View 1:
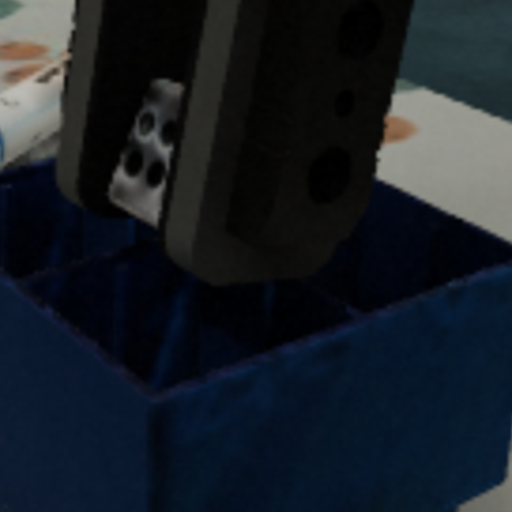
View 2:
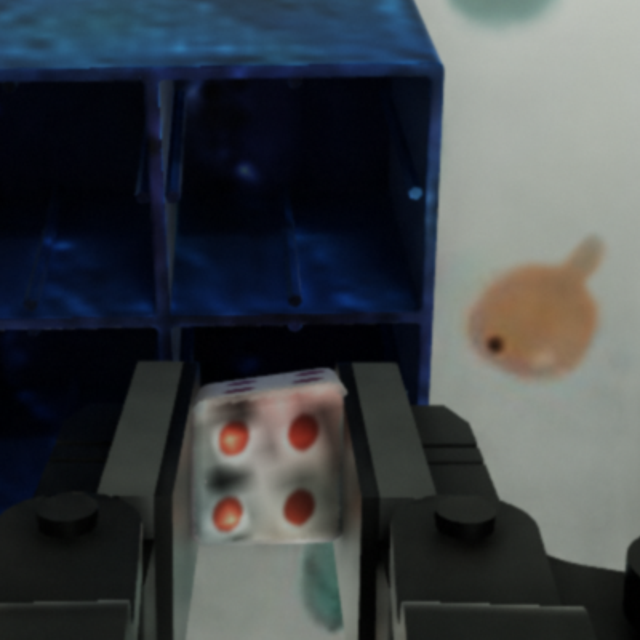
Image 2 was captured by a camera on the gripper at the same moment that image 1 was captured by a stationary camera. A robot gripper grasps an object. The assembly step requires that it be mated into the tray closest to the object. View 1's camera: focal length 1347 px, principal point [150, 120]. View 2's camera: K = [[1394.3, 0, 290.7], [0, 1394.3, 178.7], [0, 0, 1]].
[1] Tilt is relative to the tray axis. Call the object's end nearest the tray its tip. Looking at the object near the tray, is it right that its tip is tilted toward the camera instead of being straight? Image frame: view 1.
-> Yes

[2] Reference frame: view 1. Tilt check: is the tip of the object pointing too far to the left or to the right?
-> left

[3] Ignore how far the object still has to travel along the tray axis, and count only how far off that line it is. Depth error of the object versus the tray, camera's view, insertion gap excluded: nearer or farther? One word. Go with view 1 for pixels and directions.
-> farther

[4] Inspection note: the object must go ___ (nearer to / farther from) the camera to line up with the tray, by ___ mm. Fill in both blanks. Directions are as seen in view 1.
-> Nearer to, 4.6 mm
